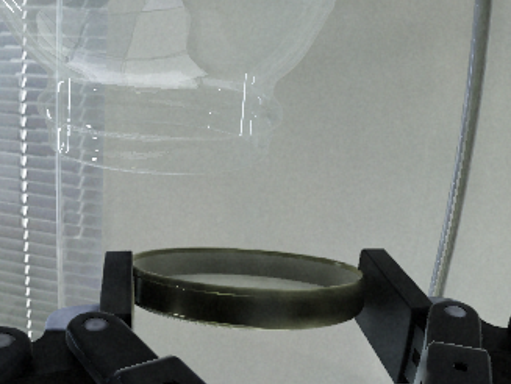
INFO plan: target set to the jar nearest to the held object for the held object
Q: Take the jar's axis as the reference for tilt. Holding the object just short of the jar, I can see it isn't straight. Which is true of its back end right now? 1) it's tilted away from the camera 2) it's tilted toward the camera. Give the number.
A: 2
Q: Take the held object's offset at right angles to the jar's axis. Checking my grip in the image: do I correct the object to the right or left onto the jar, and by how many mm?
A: Left, 26.2 mm
